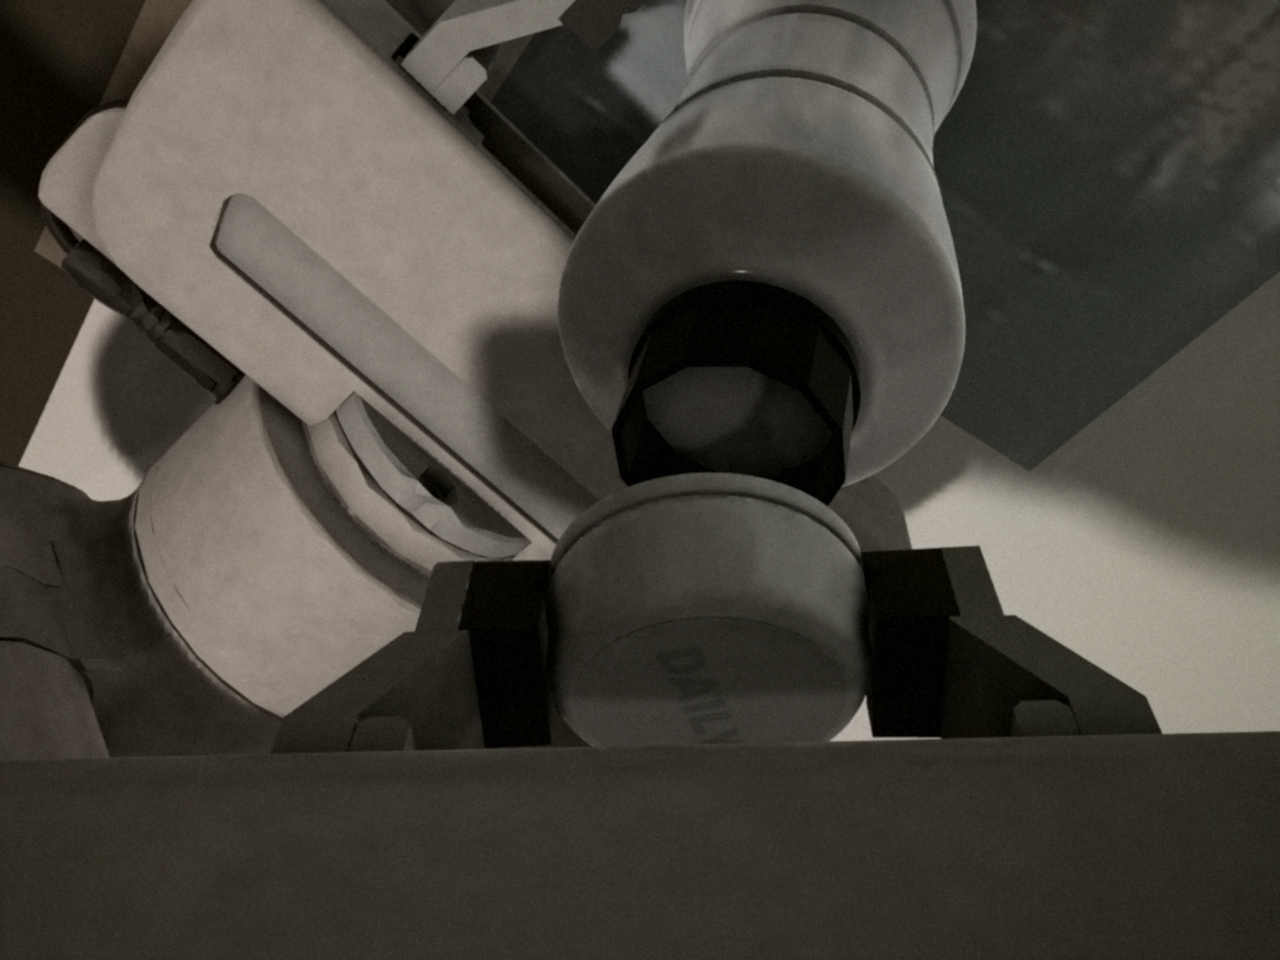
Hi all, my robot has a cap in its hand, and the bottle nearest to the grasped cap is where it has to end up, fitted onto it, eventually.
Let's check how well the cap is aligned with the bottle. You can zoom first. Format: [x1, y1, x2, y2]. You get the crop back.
[440, 190, 1080, 830]
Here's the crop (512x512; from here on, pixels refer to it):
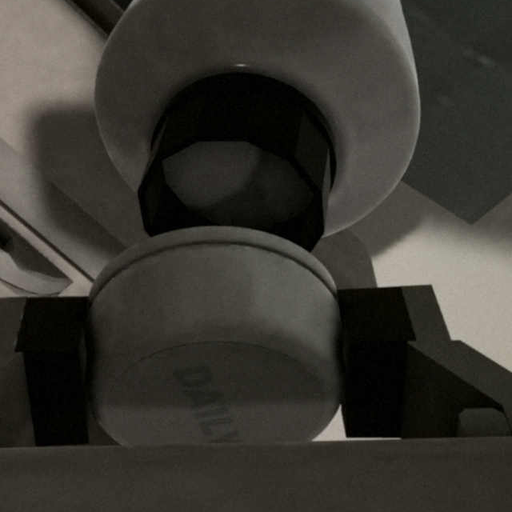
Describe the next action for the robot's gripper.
Swing the cap's rear end 11.6° to the left and 6.3° toward the viewer, pivoting on its leading end. Move the cap 1 mm to the left and 3 mm away from the viewer. Then guide it straight on.
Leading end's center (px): (212, 309)
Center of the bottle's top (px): (230, 212)
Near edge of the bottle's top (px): (248, 135)
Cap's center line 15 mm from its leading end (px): (215, 387)
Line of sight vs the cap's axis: 51.0°
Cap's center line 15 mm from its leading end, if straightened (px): (196, 377)
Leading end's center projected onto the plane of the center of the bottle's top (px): (237, 200)
